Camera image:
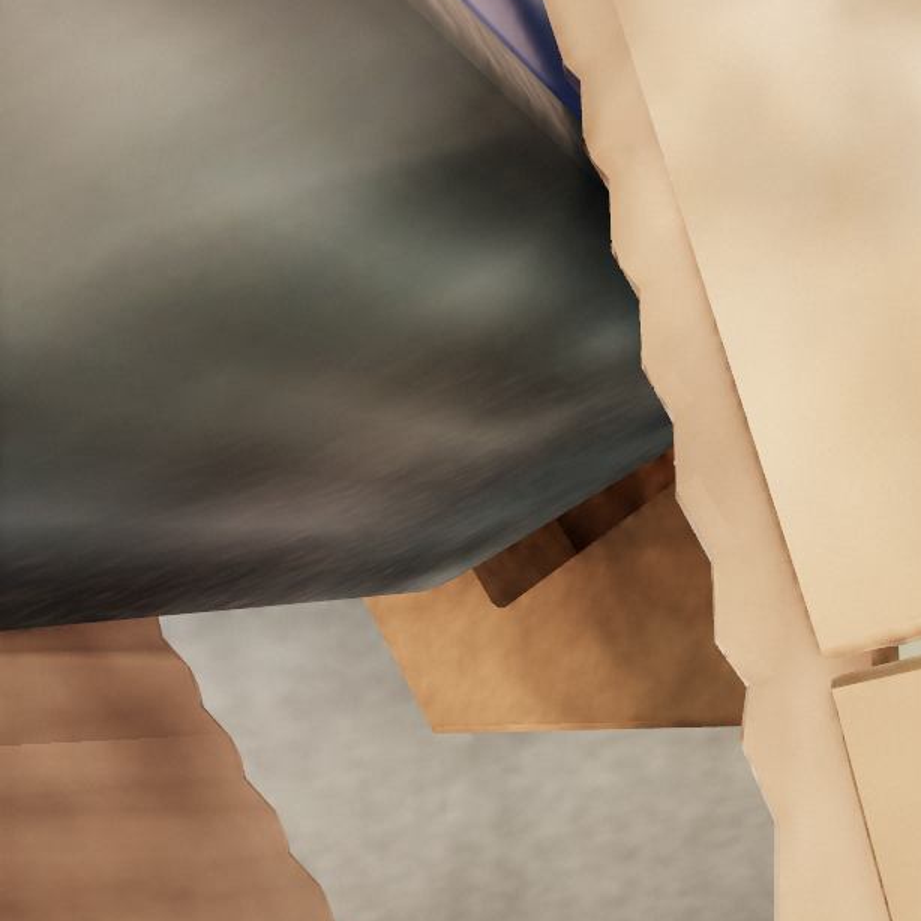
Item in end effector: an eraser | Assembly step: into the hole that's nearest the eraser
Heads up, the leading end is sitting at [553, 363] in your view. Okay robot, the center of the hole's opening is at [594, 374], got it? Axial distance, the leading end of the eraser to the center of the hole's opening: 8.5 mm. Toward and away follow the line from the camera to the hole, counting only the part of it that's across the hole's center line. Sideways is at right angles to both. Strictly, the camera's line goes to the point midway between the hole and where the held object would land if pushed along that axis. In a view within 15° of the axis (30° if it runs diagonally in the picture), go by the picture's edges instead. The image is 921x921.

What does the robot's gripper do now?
Swing the eraser's rear end 3° away from the camera, pivoting on its leading end. Turn it 6° counterclockwise, as seen from its rear end. Move the eraser 0.8 mm up in the image and 1.6 mm towards the camera. Then push it straight in.

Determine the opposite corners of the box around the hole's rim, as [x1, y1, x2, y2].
[373, 139, 853, 613]

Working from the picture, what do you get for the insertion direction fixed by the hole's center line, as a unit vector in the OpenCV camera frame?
[0.37, 0.18, 0.91]

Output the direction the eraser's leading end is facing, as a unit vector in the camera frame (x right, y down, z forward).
[0.34, 0.14, 0.93]

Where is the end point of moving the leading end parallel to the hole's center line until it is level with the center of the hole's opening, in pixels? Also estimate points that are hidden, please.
[580, 376]

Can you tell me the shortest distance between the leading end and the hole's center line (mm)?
1.8 mm
